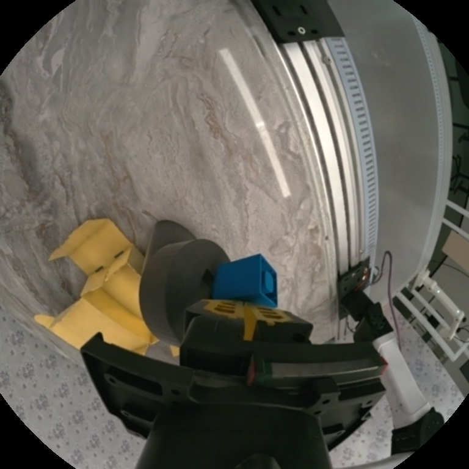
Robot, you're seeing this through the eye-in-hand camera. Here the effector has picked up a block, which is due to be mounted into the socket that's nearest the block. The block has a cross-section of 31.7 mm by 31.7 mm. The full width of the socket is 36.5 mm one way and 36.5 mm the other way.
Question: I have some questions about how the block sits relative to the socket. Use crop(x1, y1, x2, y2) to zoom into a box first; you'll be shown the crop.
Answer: crop(170, 210, 300, 340)
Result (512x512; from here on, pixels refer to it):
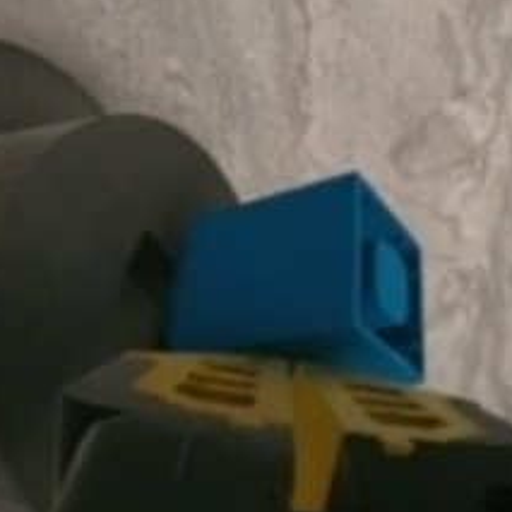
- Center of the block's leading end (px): [208, 318]
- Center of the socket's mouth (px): [159, 339]
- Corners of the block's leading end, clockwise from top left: [179, 236], [247, 289], [236, 395], [161, 351]
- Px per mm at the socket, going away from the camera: 2.7
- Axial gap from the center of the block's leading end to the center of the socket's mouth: 13 mm
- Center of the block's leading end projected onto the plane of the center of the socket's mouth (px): [158, 317]
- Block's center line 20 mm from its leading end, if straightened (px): [290, 317]
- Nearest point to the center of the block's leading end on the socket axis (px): [209, 341]
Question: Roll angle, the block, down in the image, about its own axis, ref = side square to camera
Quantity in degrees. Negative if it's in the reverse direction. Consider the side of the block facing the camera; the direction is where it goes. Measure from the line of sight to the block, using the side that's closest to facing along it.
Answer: -30
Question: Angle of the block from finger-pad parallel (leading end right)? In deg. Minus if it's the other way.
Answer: -53
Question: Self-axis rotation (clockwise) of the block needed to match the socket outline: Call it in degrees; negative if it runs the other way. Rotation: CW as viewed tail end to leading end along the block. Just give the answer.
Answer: 9
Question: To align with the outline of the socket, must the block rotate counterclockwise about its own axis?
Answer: No
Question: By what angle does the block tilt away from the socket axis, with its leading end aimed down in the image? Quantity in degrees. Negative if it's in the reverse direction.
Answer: 9
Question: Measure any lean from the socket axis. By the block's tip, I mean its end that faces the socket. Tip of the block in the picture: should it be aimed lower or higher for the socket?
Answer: higher
